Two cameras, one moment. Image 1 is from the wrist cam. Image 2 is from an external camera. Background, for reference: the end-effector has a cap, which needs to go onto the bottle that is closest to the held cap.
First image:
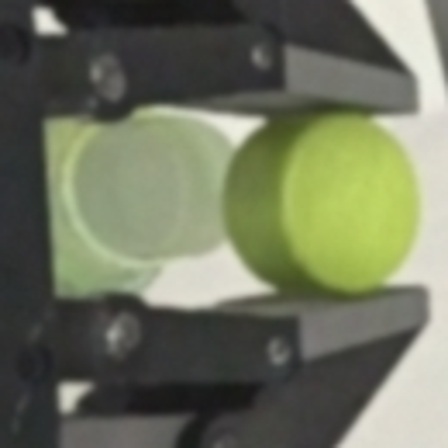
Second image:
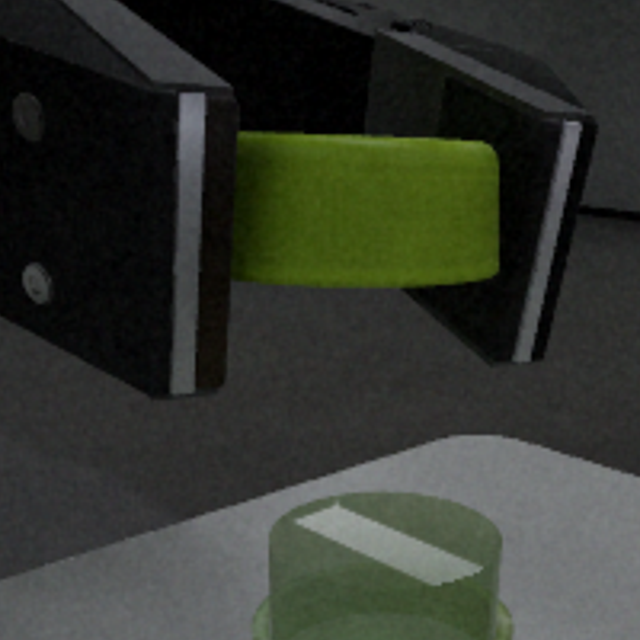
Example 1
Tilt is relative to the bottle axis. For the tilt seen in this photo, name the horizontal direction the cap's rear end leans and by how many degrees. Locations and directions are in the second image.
Left, 2°

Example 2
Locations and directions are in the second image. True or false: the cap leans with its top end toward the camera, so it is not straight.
False

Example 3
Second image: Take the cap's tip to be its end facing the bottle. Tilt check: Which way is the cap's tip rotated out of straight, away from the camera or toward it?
The tip is rotated 3° toward the camera.
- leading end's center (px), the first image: [304, 205]
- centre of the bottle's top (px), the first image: [187, 186]
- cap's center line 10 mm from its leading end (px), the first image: [348, 203]
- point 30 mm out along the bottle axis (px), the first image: [315, 178]
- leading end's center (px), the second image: [347, 267]
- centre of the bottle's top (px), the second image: [387, 534]
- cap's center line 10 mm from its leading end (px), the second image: [346, 162]
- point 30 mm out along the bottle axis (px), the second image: [395, 262]
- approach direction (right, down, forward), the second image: [-0.07, 0.94, 0.33]
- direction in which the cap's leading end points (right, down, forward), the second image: [-0.03, 0.95, 0.30]
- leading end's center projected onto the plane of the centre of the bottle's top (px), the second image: [344, 535]
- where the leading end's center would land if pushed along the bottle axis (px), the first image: [179, 210]

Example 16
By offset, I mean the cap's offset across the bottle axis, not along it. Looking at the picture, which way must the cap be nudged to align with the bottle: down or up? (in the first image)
Up

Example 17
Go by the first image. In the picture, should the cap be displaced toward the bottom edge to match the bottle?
No
